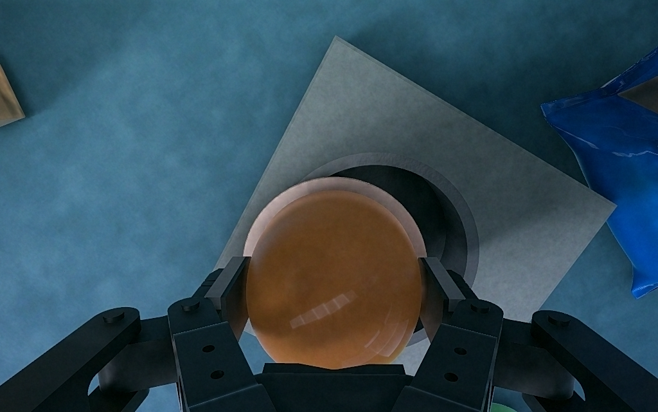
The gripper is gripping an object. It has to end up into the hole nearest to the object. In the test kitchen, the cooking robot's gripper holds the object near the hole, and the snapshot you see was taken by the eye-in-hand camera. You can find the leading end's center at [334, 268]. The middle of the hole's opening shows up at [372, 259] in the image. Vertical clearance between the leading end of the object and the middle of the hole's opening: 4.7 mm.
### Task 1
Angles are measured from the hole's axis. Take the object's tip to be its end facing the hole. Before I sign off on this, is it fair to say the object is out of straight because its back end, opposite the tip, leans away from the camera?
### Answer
No

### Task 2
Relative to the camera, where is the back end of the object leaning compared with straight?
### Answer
Toward the camera

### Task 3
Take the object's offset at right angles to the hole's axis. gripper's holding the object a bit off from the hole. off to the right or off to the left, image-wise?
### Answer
to the left

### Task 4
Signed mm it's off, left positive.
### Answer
18 mm

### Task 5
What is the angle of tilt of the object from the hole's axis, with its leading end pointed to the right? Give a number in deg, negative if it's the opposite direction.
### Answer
+1

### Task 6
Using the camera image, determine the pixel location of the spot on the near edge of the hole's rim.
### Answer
[359, 166]

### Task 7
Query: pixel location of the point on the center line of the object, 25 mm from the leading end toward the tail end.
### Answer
[333, 290]

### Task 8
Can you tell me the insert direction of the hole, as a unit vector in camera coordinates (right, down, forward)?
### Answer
[0.00, -0.23, 0.97]

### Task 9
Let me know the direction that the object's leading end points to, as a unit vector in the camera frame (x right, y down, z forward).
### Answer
[0.03, -0.18, 0.98]

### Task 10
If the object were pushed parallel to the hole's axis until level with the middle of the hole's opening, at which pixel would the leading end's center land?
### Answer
[334, 264]

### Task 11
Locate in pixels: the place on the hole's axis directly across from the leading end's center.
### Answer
[373, 263]
